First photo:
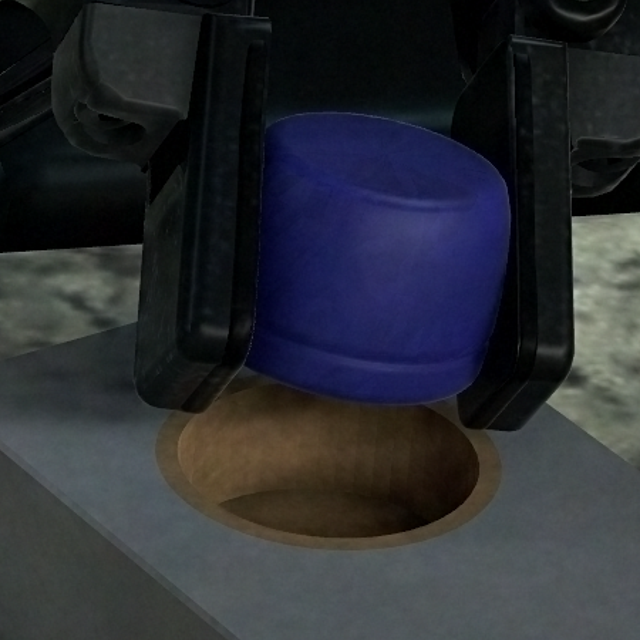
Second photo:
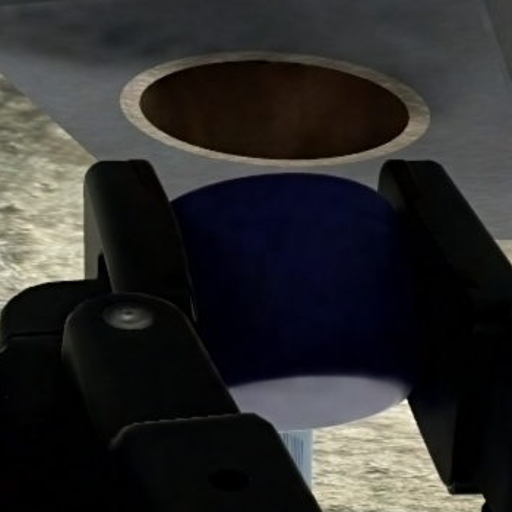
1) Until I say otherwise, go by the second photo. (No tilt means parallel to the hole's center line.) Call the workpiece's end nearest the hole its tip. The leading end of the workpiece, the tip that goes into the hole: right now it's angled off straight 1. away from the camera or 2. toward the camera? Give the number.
1
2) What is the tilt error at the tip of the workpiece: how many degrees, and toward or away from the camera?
4° away from the camera
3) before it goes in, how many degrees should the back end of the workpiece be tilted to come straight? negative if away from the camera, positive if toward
-4°
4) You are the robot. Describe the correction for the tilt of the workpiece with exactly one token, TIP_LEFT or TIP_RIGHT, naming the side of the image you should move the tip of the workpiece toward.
TIP_RIGHT
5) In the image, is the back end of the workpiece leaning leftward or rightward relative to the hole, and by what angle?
Rightward, 9°
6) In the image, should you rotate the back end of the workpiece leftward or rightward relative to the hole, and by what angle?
Leftward, 9°
